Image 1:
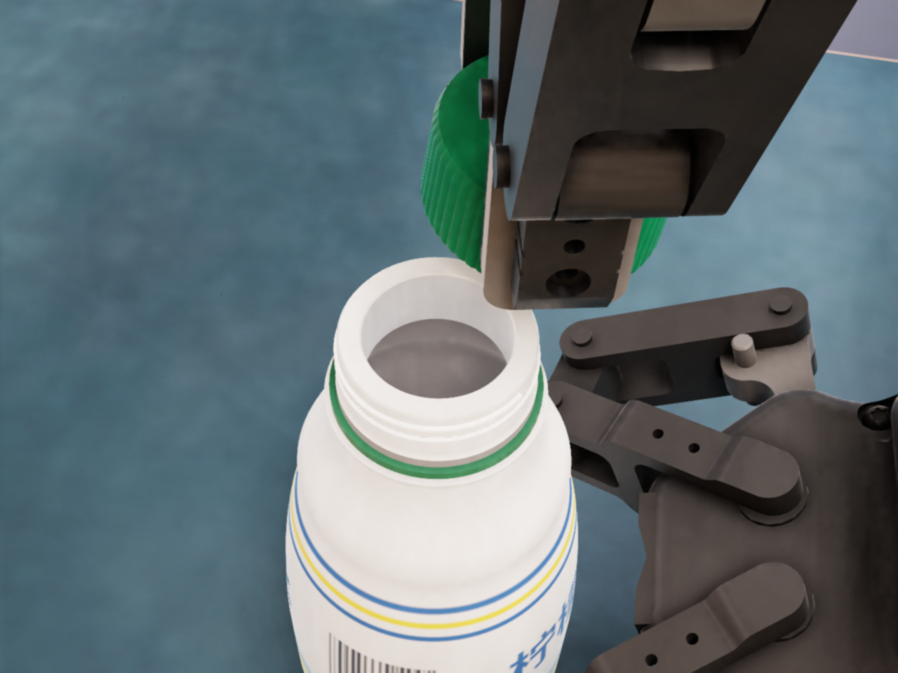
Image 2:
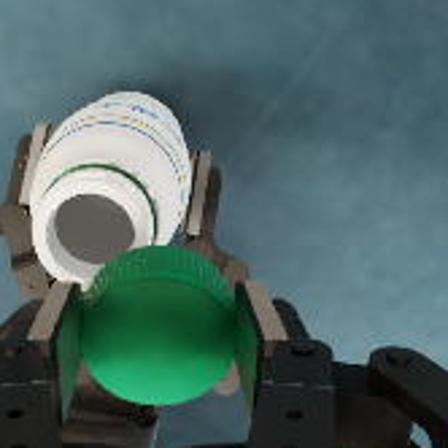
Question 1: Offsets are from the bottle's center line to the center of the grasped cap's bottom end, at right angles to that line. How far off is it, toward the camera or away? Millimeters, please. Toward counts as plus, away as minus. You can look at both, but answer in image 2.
-14.4 mm
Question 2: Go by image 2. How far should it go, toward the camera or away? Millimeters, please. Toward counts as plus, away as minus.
+14.4 mm
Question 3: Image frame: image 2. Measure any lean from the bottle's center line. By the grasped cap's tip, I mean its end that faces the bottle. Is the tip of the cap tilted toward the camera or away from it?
toward
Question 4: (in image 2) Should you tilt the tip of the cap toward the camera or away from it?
away
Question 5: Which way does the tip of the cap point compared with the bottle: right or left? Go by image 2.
Left
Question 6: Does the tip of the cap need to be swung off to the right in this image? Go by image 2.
Yes.
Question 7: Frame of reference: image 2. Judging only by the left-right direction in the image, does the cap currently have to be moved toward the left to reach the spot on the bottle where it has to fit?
Yes
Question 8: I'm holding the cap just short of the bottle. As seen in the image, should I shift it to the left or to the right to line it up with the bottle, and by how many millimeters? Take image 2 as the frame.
To the left, 22.9 mm
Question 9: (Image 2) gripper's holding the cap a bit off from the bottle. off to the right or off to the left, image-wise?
to the right
